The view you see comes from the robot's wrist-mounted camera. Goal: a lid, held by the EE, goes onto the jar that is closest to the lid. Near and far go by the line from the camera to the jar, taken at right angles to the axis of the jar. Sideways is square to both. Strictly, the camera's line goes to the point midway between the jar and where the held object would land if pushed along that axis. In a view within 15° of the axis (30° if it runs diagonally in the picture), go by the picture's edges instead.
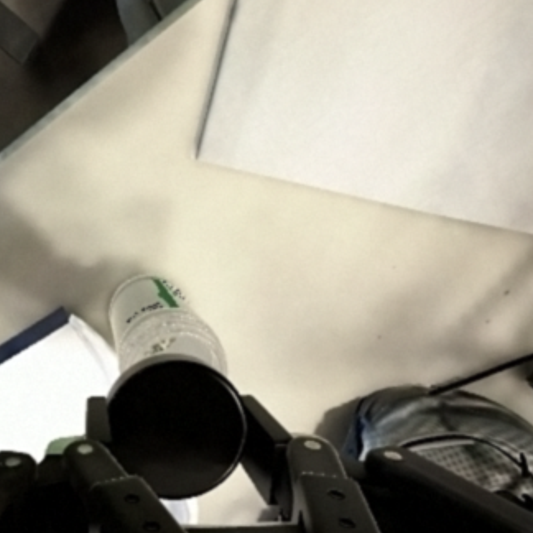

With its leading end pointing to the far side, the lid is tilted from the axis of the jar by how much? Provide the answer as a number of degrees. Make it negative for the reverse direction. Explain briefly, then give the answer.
If it were straight, the lid would be seen about 32° from end-on
It's seen about 21° from end-on
Its back end leans 32 - 21 = 11° to the near side, so its leading end points to the far side
Answer: 11
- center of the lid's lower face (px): (170, 420)
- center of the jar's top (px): (178, 378)
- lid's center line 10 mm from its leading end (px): (174, 429)
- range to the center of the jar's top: 19.4 cm
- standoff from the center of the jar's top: 28.2 mm
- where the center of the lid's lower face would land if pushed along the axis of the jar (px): (158, 386)
